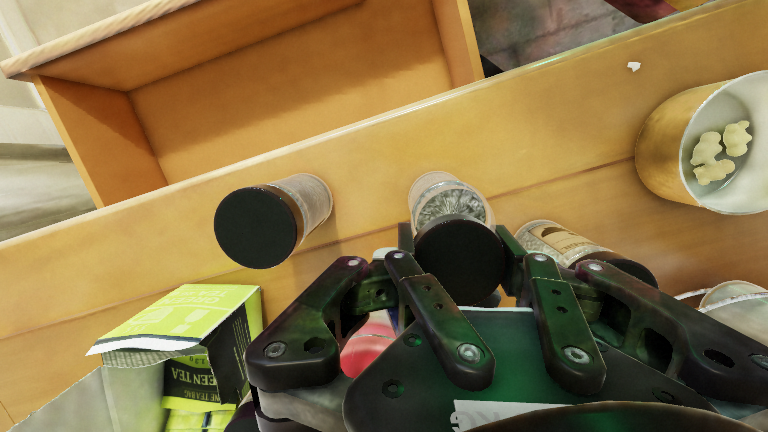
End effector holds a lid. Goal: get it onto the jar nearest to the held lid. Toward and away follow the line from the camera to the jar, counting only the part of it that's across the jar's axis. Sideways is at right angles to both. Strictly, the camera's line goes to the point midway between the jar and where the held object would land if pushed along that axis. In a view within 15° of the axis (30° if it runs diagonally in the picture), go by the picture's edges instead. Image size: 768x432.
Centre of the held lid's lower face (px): (453, 256)
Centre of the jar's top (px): (451, 220)
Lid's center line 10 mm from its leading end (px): (457, 263)
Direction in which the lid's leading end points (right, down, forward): [0.04, -0.23, 0.97]
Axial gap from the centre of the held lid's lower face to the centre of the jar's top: 16 mm
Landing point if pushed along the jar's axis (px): (448, 246)
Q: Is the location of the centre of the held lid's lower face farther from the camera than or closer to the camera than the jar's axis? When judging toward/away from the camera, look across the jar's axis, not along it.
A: Farther
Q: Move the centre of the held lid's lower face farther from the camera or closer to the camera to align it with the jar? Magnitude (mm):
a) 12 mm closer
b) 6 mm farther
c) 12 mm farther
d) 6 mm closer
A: a
